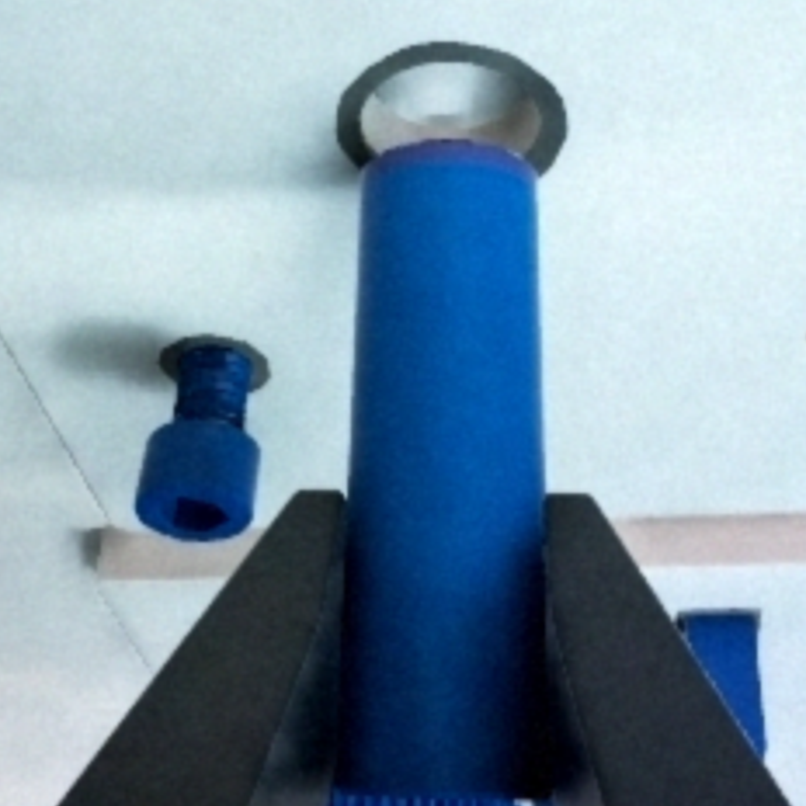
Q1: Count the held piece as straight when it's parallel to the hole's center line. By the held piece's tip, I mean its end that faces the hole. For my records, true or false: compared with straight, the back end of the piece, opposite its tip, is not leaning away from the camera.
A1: False
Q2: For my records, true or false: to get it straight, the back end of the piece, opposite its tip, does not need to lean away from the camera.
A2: True
